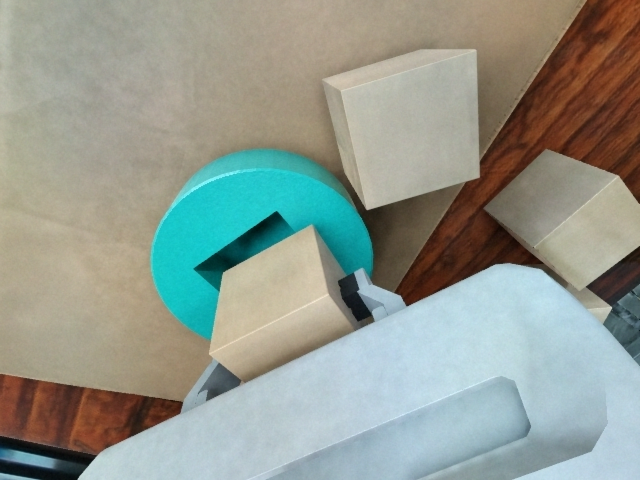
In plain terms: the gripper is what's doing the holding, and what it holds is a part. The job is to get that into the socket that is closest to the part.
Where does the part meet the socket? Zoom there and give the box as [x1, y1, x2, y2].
[170, 100, 540, 470]
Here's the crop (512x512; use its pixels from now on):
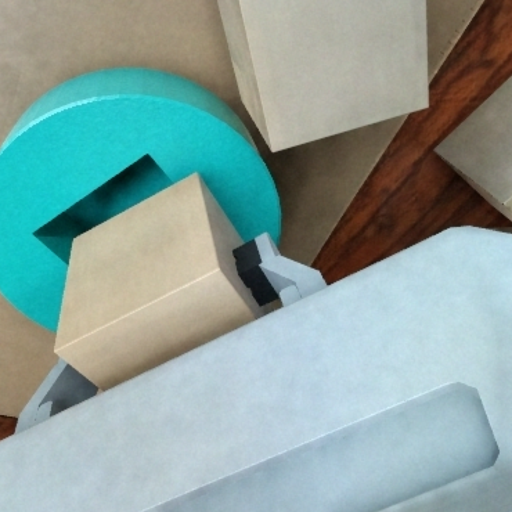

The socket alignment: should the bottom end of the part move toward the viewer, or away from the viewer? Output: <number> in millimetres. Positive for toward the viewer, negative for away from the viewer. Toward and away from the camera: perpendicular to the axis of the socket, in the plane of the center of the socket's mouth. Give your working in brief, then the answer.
Leading end at [169, 250], socket at [134, 241]
Gap along the axis ≈ 4.0 mm
Pushed straight in, it lands at [169, 245]
Its miss has a component of 5.4 px away from the viewer
Scale that way ≈ 1.83 px/mm
Offset = 5.4 / 1.83 = 3.0 mm
So: 3.0

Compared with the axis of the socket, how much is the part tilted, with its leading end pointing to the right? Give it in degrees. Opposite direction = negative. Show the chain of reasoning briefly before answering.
Leading end at [169, 250]
50 mm back along its center line: [180, 341]
If it were straight, that would be at [176, 335]
The difference has a component of 3.5 px to the right
At about 2.83 px/mm, that's 3.5 / 2.83 = 1.2 mm
Its tail end leans asin(1.2 / 50) = 1° that way, so its leading end points to the left
So: -1

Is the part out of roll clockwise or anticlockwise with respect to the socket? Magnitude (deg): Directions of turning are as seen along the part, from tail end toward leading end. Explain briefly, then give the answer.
Across its leading end, its midline runs from [112, 280] to [229, 219]
Matched to the socket, that would run from [116, 283] to [226, 215]
So it's rolled about 5° clockwise
So: Clockwise, 5 deg

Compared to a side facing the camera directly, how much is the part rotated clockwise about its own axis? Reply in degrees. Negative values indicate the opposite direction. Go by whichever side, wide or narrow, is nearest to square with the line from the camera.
-26

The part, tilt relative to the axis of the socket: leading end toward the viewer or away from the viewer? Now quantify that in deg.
Toward, 3 deg
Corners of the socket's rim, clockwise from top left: [31, 233], [147, 152], [229, 248], [123, 314]
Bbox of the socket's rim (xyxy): [31, 152, 229, 314]
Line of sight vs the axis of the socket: 35 deg
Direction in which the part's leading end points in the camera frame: [-0.14, -0.54, 0.83]
